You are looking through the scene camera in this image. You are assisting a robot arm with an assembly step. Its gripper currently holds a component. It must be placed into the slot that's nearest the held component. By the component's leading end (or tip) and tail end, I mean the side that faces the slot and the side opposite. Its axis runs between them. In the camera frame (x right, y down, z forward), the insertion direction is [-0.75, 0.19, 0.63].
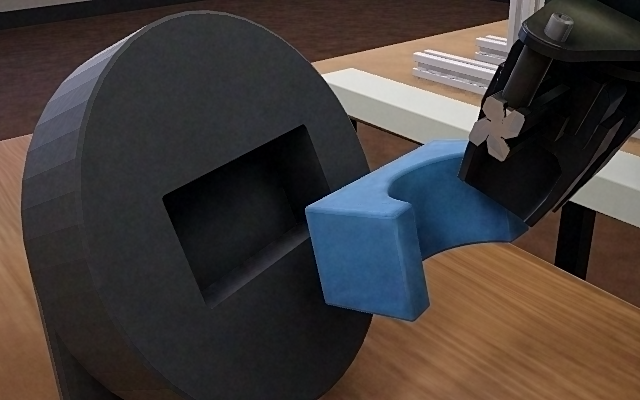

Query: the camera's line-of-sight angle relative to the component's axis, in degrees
49°
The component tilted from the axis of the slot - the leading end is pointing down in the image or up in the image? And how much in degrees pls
up, 12°
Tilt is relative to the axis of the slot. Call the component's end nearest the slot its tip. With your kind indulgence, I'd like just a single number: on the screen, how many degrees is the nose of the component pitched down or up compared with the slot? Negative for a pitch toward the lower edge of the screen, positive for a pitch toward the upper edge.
+12°
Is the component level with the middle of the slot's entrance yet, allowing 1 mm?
no
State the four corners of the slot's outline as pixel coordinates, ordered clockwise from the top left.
(157, 198), (304, 123), (341, 213), (209, 311)
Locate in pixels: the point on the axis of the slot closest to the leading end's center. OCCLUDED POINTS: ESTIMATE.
(306, 195)
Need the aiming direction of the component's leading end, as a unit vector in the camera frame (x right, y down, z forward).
[-0.70, -0.03, 0.72]
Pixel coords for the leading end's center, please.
(382, 215)
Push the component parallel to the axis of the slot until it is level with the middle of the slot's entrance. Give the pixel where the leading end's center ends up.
(339, 225)
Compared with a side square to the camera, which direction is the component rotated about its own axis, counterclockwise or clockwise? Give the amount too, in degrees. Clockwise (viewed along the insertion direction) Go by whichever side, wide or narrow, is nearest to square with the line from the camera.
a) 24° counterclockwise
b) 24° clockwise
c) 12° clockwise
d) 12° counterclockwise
a
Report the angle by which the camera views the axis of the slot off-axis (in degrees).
46°
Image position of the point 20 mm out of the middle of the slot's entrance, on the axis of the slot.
(314, 193)
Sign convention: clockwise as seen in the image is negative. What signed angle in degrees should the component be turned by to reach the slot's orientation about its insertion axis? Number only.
2
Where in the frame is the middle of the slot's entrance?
(261, 207)
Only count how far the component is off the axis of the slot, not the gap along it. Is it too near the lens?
No
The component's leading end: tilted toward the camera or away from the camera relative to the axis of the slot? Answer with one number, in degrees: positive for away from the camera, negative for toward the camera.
8
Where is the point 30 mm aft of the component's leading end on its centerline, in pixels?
(465, 221)
